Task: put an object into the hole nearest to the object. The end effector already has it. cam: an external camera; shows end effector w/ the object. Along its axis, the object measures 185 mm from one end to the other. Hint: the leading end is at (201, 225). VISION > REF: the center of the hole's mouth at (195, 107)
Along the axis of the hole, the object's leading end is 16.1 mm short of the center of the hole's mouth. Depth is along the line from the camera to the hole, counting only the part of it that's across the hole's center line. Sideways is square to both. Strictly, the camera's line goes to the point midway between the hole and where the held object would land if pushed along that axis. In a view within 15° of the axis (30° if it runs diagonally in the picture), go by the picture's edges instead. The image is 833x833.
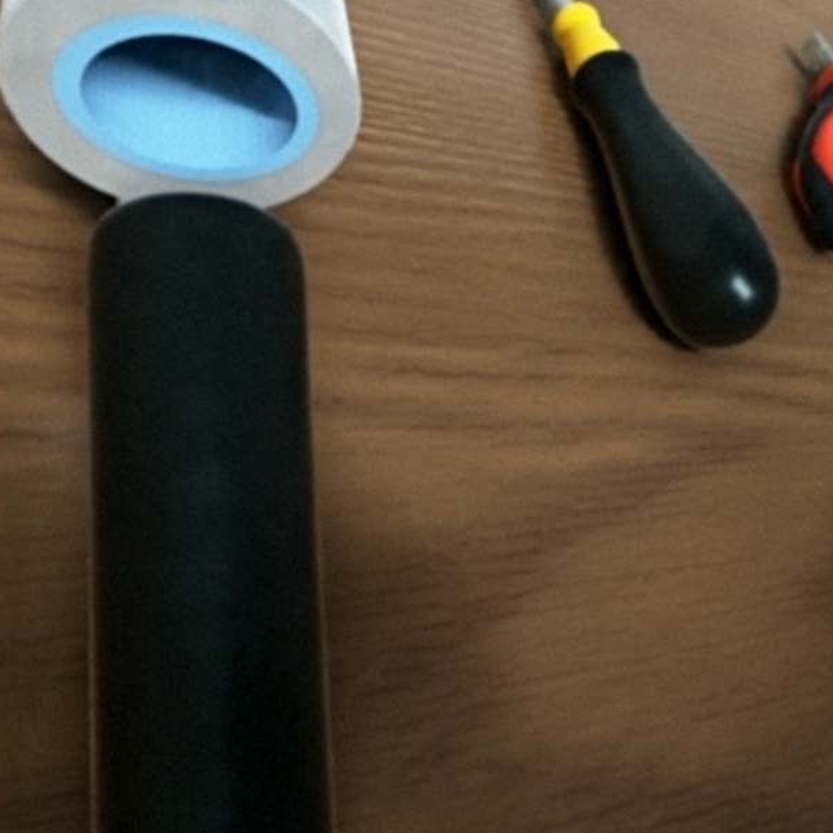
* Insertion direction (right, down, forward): [-0.27, -0.85, 0.46]
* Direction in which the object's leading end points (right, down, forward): [-0.22, -0.89, 0.39]
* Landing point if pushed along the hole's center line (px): (196, 115)
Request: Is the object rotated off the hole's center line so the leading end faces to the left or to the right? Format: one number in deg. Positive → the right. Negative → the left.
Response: 0
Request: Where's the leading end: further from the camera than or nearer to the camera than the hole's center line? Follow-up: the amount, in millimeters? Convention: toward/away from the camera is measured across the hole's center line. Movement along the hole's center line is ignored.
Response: 1 mm further
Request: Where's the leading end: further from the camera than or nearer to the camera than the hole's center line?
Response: Further
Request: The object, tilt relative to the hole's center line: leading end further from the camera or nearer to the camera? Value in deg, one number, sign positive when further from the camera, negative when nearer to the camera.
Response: -5
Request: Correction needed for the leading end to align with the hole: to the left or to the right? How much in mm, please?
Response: 0 mm
